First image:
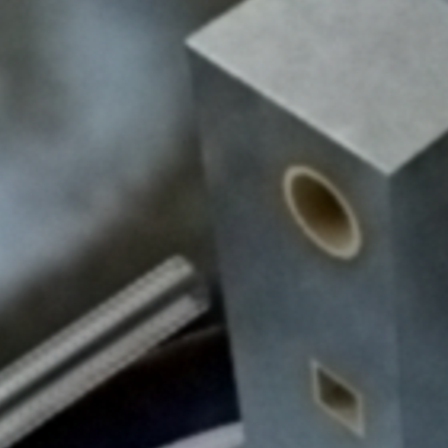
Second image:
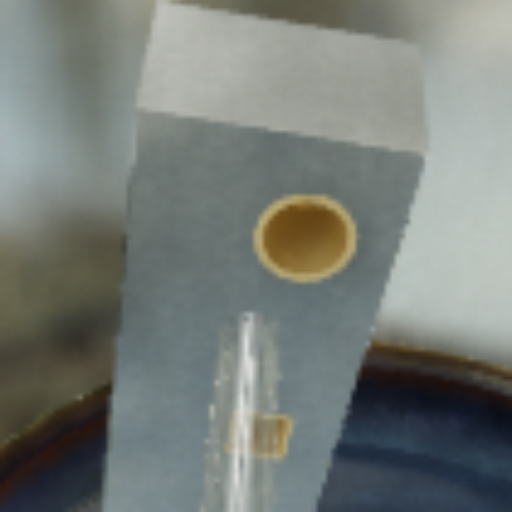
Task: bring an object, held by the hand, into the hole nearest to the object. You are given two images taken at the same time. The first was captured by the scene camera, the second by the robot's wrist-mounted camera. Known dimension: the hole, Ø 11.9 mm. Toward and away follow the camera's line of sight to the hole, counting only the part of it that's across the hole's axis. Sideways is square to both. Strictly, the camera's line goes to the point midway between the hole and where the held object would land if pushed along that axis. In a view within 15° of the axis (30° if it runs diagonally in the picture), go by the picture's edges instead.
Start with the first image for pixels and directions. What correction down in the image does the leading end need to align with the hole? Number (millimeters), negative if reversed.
2.9

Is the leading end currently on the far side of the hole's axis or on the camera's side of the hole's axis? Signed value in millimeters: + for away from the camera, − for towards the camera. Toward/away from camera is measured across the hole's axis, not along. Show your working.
The first image: leading end at (191, 282), hole at (321, 212)
The second image: leading end at (250, 336), hole at (305, 239)
Let g be the gap along the axis, d the offset away from the first image's camera, and s the offset downward in the first image
s ≈ -2.9 mm
In the first image it looks 19.0 mm out along the axis: 0.89 g + 0.46 d = 19.0
In the second image it looks -6.9 mm across the axis (right is positive): -0.73 d + 0.68 s = -6.9
Solving: g = 17.9 mm, d = 6.8 mm
Answer: 6.8

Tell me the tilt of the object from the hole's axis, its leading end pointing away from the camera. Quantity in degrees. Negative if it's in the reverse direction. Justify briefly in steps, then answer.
Leading end at (191, 282)
20 mm back along its center line: (68, 365)
If it were straight, that would be at (70, 372)
The difference has a component of 2.3 px towards the camera
At about 2.47 px/mm, that's 2.3 / 2.47 = 0.9 mm
Its tail end leans asin(0.9 / 20) = 3° that way, so its leading end points away from the camera
Answer: 3
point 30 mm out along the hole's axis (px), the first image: (148, 343)
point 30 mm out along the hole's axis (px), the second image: (302, 385)
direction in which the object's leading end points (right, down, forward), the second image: [0.07, -0.73, 0.68]
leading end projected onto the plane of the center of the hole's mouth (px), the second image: (255, 254)
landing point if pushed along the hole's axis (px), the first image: (289, 208)

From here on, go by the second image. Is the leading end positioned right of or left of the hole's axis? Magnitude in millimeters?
left, 6.8 mm
